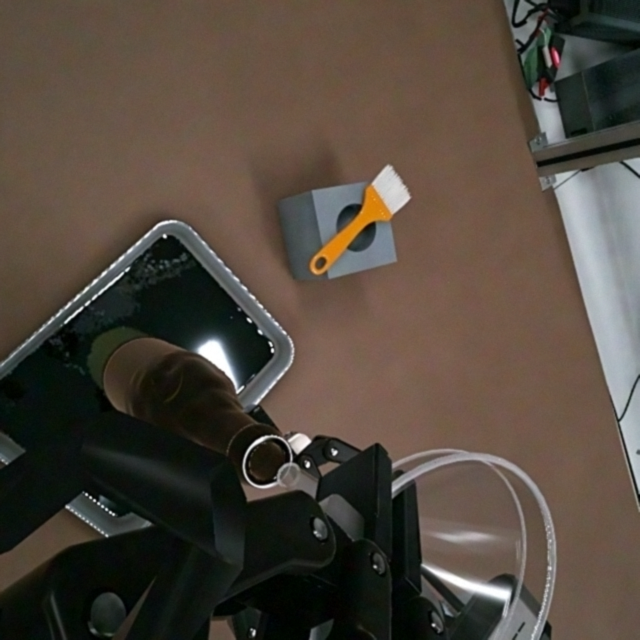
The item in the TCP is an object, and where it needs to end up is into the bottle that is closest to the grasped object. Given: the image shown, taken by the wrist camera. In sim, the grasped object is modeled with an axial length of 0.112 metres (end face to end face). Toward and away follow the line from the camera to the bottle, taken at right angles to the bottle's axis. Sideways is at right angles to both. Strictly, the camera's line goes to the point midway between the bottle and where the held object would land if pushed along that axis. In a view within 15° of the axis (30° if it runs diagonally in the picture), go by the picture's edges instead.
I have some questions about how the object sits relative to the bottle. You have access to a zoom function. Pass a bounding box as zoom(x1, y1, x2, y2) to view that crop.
zoom(210, 420, 320, 530)
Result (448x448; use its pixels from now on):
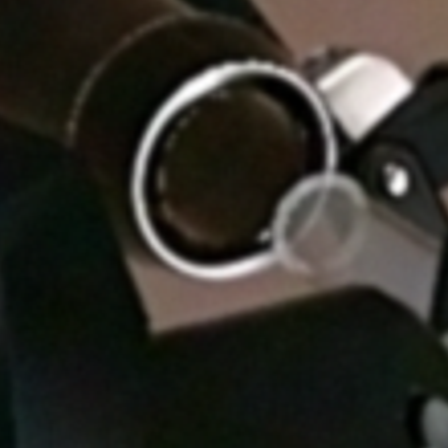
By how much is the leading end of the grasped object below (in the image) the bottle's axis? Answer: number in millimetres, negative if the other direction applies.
-1
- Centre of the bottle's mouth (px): (235,170)
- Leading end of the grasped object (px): (318,222)
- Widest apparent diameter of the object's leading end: 109 px
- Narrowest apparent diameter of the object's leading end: 87 px
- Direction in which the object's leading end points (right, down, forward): [-0.47, -0.12, 0.87]
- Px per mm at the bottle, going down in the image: 8.2
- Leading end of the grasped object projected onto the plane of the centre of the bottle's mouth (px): (240,167)
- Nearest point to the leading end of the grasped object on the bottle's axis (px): (313,226)
